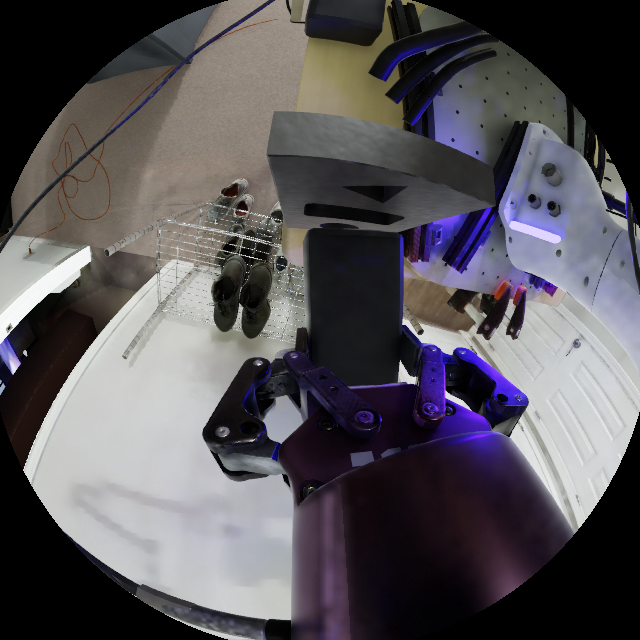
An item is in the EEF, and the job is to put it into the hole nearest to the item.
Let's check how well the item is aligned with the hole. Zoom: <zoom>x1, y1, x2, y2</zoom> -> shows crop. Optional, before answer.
<zoom>230, 150, 470, 390</zoom>
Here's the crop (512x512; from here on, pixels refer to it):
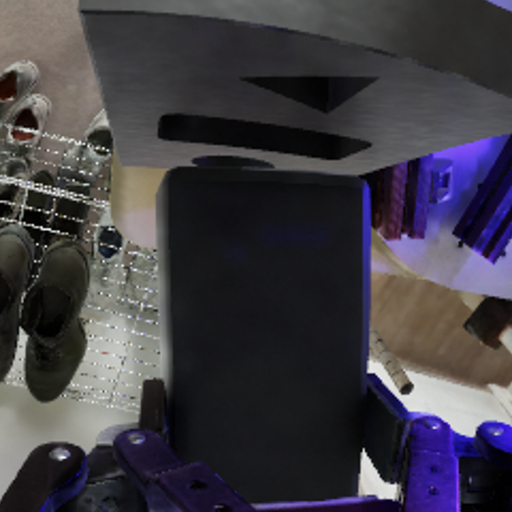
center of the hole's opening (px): (261, 138)
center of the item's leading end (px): (259, 175)
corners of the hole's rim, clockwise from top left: (160, 112), (379, 143), (335, 161), (156, 140)
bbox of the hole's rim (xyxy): [156, 112, 379, 161]
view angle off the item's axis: 80 deg
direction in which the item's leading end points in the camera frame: [-0.02, -0.98, -0.20]
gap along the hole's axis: 13 mm
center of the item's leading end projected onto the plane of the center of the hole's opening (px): (262, 135)
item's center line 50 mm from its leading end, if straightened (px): (247, 328)
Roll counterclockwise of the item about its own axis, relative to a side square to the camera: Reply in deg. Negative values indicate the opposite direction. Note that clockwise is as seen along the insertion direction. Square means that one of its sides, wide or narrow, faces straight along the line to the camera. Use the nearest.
-17
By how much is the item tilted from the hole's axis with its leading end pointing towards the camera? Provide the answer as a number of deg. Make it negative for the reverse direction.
0
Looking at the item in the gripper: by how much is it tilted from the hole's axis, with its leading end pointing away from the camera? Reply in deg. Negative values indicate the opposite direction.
0
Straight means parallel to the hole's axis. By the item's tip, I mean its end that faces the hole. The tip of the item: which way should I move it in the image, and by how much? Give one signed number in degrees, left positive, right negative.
-5°
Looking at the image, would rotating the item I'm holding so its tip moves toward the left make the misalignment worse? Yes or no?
Yes
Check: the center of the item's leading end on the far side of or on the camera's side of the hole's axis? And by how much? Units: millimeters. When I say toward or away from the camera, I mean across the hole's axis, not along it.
Unclear from this view: somewhere between 13 mm to the camera's side and 0 mm. I'd look again from closer, or from another side.
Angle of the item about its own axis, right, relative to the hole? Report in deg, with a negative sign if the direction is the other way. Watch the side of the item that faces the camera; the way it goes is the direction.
3
